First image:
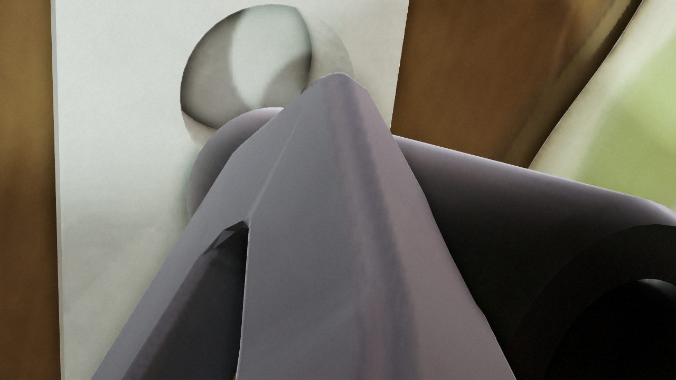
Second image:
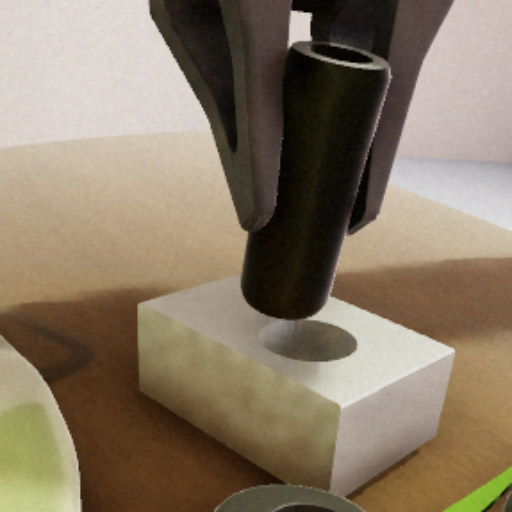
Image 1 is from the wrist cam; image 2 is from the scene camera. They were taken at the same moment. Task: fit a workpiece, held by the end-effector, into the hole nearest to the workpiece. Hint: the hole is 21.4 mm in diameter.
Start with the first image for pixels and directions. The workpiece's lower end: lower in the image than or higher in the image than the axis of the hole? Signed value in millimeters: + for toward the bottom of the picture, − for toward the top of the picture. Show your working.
Leading end at (265, 190), hole at (270, 94)
Gap along the axis ≈ 6.6 mm
Pushed straight in, it lands at (252, 169)
Its miss has a component of 72.7 px toward the bottom of the picture
Scale that way ≈ 7.76 px/mm
Offset = 72.7 / 7.76 = 9.4 mm
Answer: +9.4
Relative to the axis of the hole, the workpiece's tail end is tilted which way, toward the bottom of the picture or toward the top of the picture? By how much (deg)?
up, 11°
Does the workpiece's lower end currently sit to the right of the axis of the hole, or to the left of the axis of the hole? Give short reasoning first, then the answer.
Leading end at (265, 190), hole at (270, 94)
Gap along the axis ≈ 6.6 mm
Pushed straight in, it lands at (252, 169)
Its miss has a component of 21.1 px to the left
Scale that way ≈ 8.09 px/mm
Offset = 21.1 / 8.09 = 2.6 mm
Answer: left
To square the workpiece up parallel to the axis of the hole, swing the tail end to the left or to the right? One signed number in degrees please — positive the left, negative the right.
+7
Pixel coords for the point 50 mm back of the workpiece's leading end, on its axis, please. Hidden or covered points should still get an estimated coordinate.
(569, 356)
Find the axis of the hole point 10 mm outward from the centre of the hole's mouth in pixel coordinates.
(293, 121)
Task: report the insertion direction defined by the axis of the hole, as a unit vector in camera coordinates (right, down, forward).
[-0.33, -0.39, 0.86]
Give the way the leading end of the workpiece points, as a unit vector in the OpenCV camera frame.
[-0.43, -0.19, 0.88]
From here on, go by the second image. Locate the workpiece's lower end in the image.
(283, 295)
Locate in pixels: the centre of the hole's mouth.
(308, 339)
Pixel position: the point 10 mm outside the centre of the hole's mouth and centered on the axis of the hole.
(313, 295)
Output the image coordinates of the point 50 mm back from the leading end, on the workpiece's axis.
(335, 75)
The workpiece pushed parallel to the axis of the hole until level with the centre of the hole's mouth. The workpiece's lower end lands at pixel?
(280, 322)
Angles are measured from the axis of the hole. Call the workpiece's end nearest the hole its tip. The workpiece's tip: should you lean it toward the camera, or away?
toward
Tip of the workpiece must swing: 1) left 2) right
2
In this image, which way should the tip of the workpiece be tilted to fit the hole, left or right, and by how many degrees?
Right, 5 degrees
